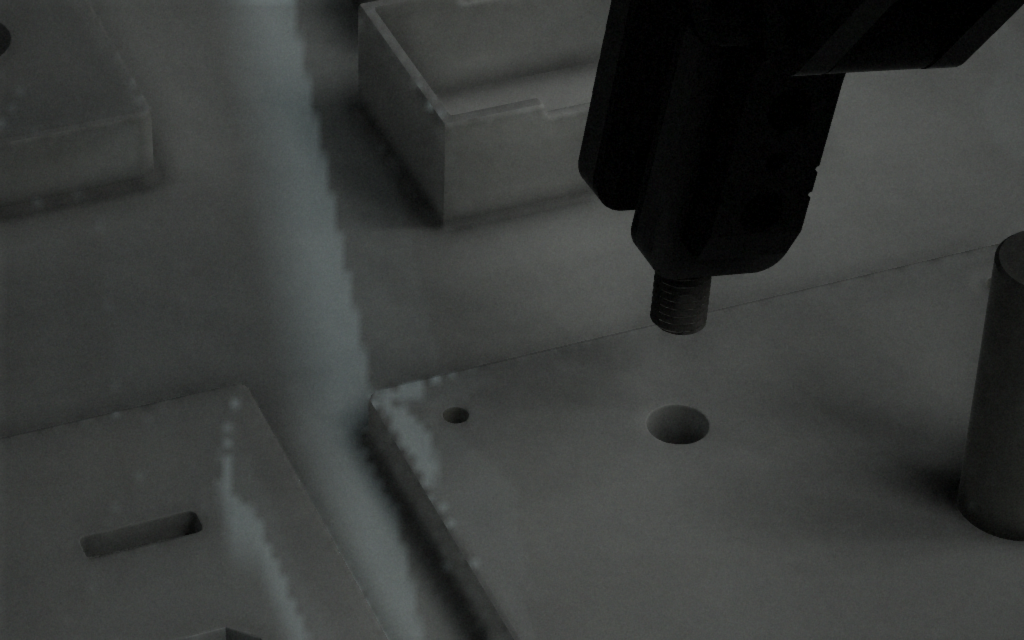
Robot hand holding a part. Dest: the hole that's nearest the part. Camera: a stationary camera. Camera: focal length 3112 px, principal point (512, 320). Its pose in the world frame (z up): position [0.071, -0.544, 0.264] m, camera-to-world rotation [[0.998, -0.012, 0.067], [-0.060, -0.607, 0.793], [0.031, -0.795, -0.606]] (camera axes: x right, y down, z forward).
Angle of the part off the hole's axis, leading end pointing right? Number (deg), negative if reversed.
-1

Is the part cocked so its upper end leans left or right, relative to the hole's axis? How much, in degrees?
1 degree right

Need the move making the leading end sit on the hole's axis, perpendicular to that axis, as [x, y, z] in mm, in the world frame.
[0.1, -6.8, 0.0]

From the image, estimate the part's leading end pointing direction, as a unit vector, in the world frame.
[-0.03, -0.02, -1.00]

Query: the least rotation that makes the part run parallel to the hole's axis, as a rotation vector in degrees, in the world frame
[1, -2, 0]

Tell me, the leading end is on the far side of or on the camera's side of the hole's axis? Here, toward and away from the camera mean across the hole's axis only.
Far side

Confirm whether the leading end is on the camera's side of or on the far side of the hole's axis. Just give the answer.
Far side
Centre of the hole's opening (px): (677, 423)
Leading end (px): (678, 319)
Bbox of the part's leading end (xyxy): [649, 303, 706, 336]
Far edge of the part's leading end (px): (679, 303)
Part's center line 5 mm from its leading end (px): (681, 291)
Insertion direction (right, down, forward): [-0.03, 0.79, 0.61]
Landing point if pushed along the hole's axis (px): (672, 394)
